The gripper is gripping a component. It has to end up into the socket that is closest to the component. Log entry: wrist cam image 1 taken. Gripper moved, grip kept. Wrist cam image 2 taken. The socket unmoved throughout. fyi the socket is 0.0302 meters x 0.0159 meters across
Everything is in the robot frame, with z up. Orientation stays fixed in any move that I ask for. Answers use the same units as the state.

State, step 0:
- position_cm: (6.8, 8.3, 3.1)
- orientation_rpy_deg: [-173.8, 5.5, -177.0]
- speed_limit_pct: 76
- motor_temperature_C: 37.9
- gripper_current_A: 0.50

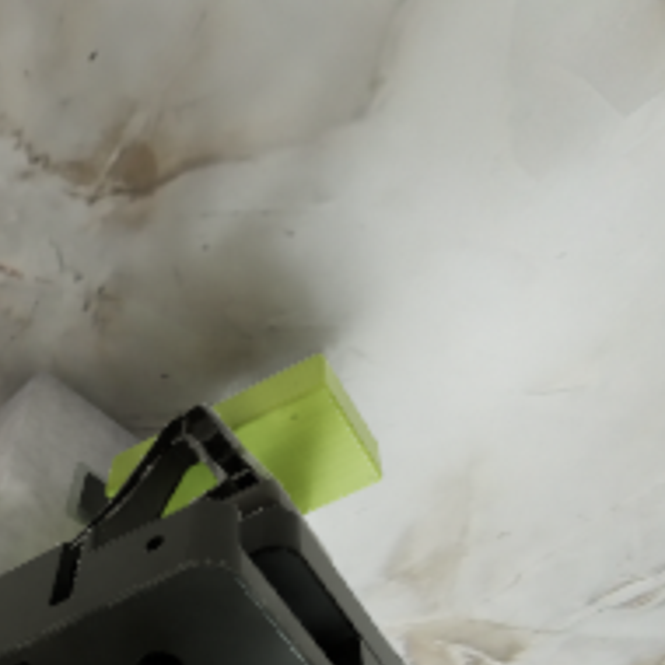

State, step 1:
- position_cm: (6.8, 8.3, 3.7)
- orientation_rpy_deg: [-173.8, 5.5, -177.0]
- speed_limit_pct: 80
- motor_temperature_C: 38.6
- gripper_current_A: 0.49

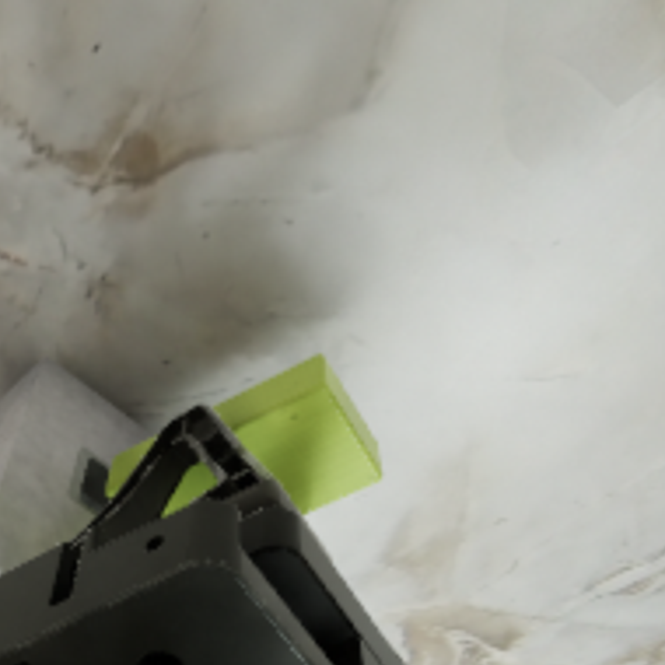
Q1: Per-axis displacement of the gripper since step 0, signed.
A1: (0.0, 0.0, 0.6)
